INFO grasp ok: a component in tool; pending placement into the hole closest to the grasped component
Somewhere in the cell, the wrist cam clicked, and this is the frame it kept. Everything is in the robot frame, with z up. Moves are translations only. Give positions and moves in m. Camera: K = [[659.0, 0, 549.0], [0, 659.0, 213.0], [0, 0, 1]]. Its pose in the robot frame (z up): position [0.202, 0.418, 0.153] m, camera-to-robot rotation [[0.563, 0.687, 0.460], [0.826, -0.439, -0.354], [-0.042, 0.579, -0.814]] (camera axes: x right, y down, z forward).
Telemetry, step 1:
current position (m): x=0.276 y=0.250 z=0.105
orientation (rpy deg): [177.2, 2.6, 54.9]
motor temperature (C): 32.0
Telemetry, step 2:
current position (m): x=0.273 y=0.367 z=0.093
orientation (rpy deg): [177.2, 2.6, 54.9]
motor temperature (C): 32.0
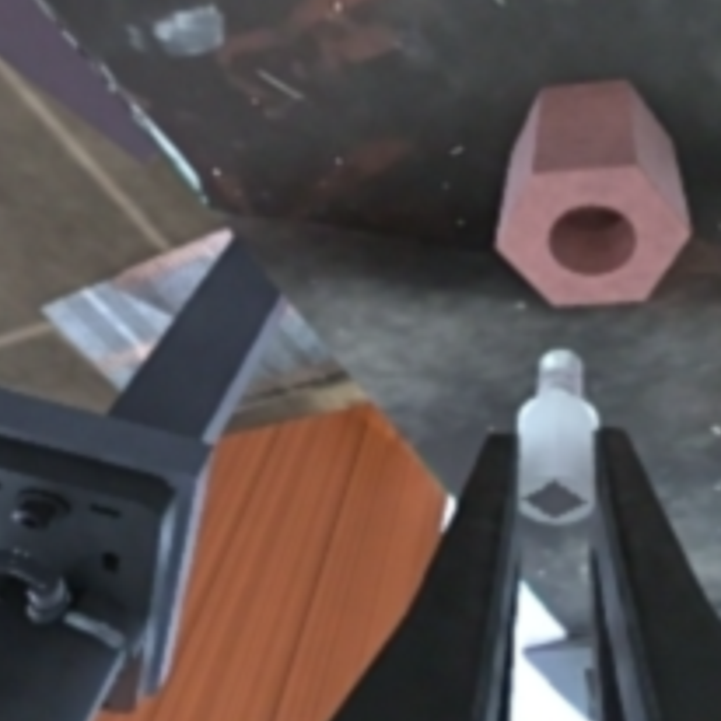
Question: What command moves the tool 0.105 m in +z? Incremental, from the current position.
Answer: x=0.000 y=0.000 z=0.105

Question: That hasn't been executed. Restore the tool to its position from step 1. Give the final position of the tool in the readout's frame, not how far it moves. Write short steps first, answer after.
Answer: Now at x=0.273 y=0.367 z=0.093
Move by x=0.003 y=-0.117 z=0.012
x: 0.273 + 0.003 = 0.276
y: 0.367 - 0.117 = 0.250
z: 0.093 + 0.012 = 0.105
So: x=0.276 y=0.250 z=0.105

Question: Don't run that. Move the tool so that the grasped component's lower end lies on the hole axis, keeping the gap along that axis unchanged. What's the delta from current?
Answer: x=-0.002 y=0.008 z=0.000
